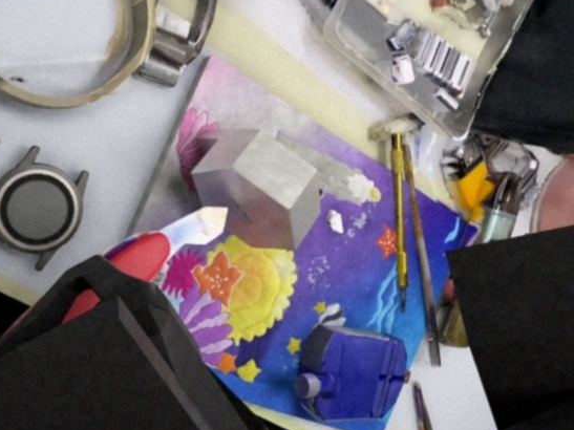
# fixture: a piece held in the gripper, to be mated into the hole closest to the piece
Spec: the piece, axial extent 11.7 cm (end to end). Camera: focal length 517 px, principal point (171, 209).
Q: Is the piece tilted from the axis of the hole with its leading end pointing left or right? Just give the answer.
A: Right
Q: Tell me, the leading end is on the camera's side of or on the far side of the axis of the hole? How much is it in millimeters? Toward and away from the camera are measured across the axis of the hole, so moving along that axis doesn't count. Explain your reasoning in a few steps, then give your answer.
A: Leading end at (227, 208), hole at (242, 211)
Gap along the axis ≈ 4.0 mm
Pushed straight in, it lands at (232, 201)
Its miss has a component of 2.8 px towards the camera
Scale that way ≈ 1.13 px/mm
Offset = 2.8 / 1.13 = 2.5 mm
=> 2.5 mm to the camera's side
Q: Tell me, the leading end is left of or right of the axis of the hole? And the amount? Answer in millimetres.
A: 5.6 mm left
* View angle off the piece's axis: 62°
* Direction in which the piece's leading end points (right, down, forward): [0.74, -0.54, 0.39]
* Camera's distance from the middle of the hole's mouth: 21.8 cm
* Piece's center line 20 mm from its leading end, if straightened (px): (200, 243)
